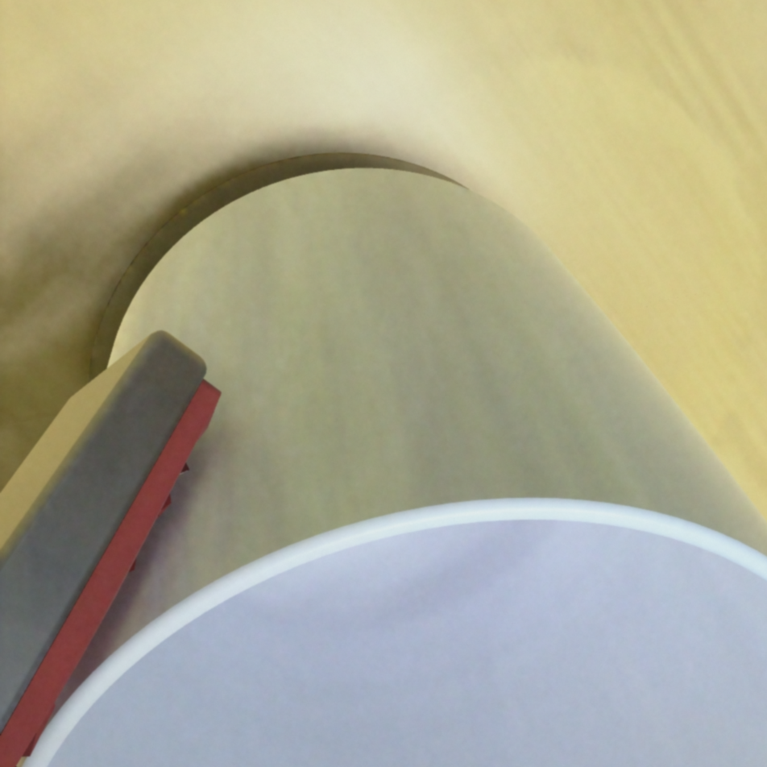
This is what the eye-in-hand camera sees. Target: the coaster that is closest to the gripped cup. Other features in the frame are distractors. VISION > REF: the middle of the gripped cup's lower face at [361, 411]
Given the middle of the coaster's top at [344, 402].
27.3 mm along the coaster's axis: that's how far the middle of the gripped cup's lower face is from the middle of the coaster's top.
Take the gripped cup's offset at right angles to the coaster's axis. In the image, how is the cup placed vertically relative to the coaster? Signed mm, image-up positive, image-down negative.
+7.7 mm
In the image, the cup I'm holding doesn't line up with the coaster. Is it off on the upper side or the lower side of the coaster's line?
upper
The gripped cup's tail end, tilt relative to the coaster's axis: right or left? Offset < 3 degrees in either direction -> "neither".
Left
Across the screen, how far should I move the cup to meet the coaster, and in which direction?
2.6 mm to the right
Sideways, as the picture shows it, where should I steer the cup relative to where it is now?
Further right
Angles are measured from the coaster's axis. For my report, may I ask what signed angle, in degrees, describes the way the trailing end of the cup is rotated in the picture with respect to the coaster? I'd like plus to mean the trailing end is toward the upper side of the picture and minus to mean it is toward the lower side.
-7°
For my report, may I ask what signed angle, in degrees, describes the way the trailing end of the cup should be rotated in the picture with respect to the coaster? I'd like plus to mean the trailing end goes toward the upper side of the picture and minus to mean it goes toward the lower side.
+7°
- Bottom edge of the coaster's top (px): [349, 618]
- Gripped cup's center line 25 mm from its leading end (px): [377, 484]
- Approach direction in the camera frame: [-0.28, -0.27, 0.92]
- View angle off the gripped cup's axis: 27 degrees
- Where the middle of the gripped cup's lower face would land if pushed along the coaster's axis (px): [331, 367]
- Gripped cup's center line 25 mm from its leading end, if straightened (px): [398, 464]
